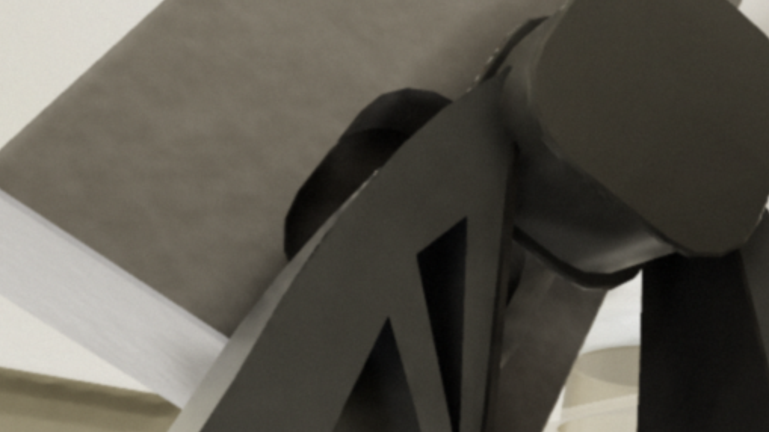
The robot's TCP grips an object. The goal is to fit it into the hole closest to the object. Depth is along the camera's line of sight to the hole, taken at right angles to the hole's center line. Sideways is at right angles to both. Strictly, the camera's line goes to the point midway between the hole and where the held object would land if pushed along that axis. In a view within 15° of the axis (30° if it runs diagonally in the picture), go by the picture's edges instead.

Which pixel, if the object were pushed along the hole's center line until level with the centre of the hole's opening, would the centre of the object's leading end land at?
(514, 193)
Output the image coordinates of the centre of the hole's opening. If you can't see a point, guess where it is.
(439, 227)
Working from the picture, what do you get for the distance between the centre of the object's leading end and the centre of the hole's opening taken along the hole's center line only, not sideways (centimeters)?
1.42 cm
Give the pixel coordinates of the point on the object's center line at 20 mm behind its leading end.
(672, 94)
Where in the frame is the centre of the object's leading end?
(570, 151)
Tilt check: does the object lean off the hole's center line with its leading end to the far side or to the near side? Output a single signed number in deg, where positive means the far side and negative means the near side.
4
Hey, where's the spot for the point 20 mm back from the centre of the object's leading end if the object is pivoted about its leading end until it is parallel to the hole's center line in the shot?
(670, 75)
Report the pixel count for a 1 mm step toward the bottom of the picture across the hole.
8.7
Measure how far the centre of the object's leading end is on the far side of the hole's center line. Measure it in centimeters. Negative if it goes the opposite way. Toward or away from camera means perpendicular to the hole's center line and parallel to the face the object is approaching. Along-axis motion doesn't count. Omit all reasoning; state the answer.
1.08
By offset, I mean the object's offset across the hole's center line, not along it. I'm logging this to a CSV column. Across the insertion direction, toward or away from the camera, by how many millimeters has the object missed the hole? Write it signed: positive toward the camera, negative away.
-10.8
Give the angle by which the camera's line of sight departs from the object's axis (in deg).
34°
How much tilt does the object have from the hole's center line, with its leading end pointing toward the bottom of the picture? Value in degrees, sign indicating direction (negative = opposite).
-4
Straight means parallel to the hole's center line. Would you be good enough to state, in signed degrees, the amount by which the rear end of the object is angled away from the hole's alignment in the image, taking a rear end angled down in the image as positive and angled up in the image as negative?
+4°
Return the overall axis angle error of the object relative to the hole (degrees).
6°
